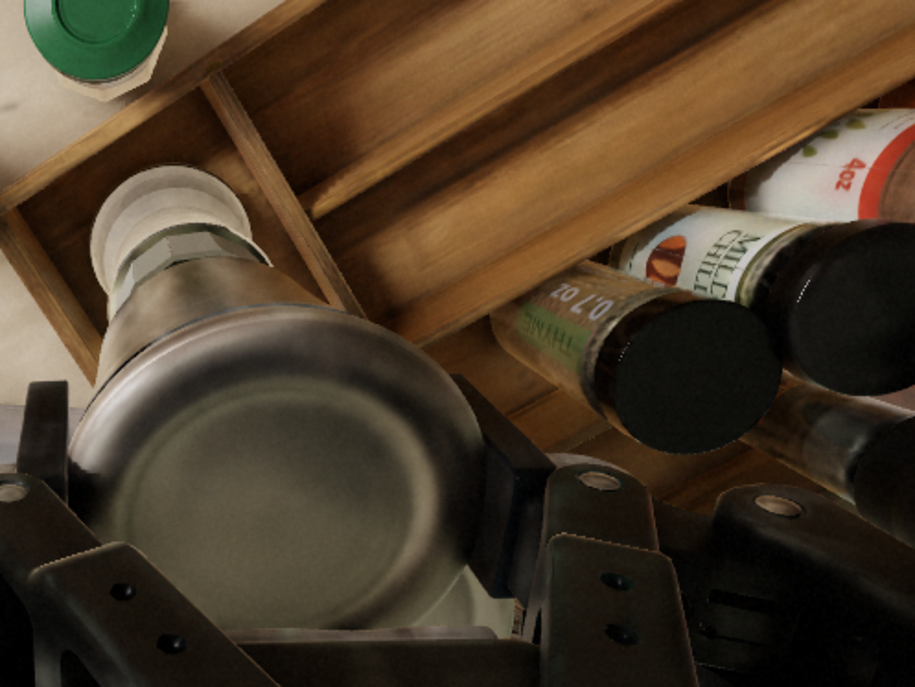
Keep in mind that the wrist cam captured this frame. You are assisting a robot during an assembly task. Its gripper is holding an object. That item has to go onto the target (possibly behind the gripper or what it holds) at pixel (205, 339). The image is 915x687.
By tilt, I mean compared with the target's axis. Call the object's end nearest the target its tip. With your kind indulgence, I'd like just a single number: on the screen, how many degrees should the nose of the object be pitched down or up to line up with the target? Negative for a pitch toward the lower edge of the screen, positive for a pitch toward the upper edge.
-7°
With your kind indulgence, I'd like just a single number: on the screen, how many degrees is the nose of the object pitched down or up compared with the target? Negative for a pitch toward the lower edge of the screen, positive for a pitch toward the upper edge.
+7°
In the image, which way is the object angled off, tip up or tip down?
Tip up
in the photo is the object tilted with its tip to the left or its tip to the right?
left
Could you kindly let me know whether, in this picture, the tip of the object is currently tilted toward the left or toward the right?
The tip is tilted toward the left.
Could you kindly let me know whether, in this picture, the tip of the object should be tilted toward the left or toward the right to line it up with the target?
The tip should be tilted toward the right.
